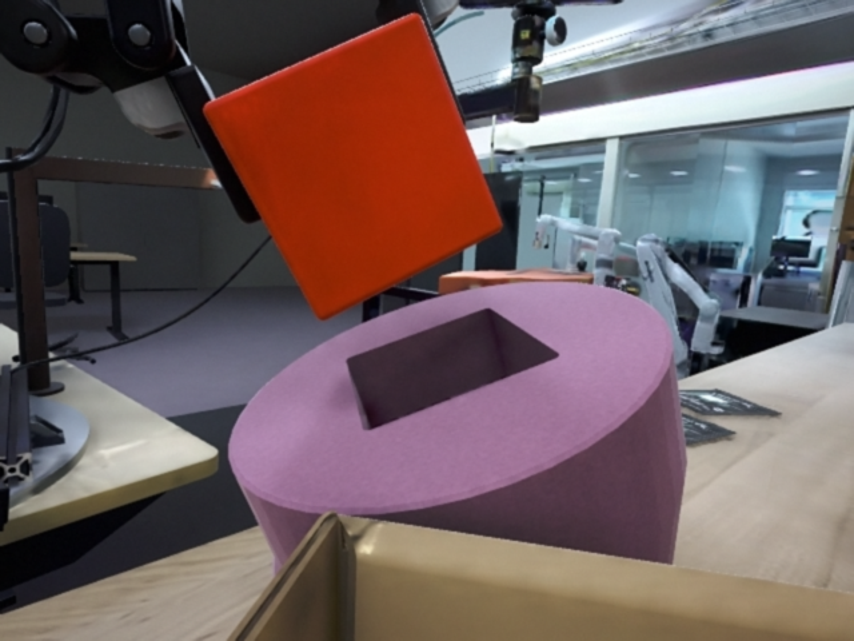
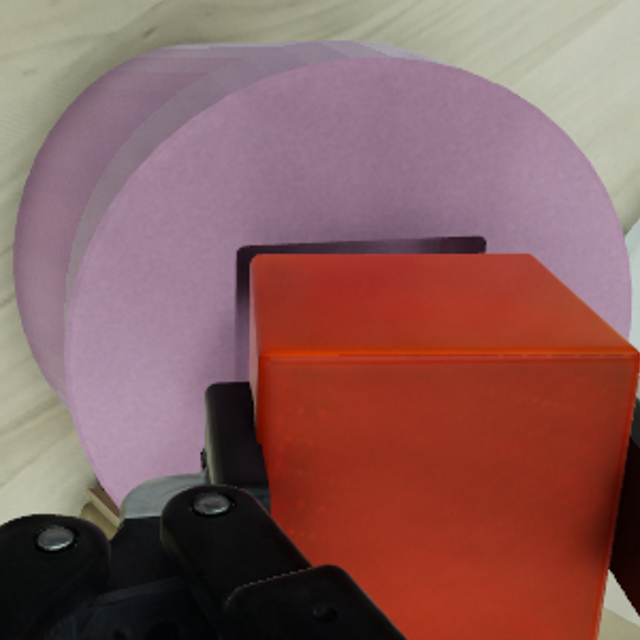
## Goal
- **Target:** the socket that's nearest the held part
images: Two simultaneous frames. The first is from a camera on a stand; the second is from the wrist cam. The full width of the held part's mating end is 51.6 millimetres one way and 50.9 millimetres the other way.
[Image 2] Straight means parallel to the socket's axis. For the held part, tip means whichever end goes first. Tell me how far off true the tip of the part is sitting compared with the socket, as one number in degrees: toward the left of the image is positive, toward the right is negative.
-8°

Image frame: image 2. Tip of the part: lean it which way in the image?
Left

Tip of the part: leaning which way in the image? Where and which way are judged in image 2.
Right

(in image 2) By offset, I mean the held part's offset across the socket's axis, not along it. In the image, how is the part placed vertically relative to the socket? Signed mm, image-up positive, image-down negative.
+7.1 mm

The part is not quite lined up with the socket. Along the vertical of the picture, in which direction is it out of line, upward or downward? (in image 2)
Upward

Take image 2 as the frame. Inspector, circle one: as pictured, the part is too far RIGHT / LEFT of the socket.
Left

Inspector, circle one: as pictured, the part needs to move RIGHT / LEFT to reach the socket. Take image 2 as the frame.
Right

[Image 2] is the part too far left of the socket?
yes

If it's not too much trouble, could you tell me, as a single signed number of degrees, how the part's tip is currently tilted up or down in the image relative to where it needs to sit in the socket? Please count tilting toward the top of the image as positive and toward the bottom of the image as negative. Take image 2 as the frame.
-2°

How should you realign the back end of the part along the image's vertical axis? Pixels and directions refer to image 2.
Tilt it down

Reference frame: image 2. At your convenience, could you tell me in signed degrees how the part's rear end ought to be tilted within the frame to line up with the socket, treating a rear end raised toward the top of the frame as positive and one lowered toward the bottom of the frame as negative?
-2°
